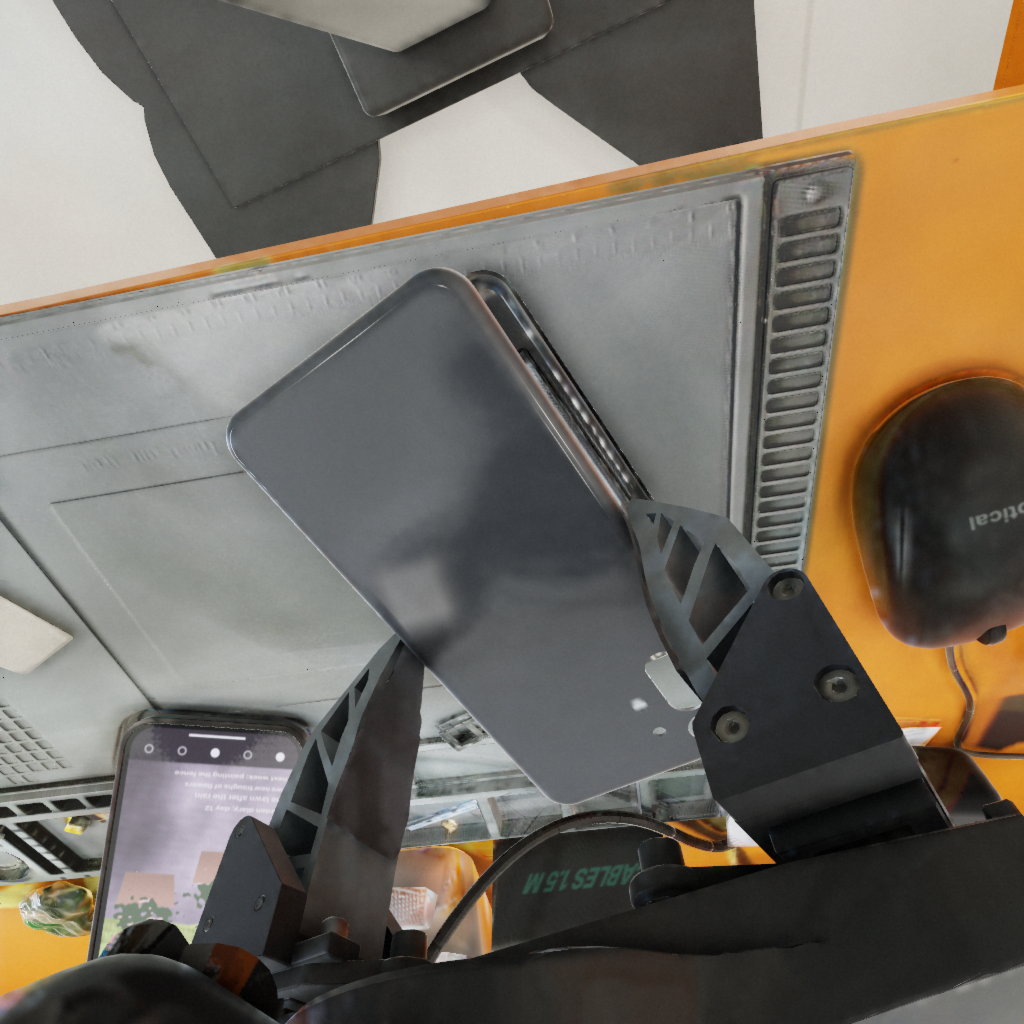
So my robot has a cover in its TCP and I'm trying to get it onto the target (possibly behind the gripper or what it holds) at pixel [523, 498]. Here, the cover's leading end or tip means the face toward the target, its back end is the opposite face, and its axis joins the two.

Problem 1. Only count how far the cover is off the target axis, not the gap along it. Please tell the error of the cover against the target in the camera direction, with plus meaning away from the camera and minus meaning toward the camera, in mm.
+7.4 mm
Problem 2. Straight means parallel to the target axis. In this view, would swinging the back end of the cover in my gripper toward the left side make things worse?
Yes
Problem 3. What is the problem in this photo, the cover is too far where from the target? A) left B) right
A
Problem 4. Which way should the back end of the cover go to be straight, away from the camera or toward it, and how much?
Away from the camera, 7 degrees.
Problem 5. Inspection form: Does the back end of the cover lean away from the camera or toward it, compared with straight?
The back end leans 7° toward the camera.
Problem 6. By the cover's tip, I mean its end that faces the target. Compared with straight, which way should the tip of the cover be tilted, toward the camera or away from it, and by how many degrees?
Toward the camera, 7°
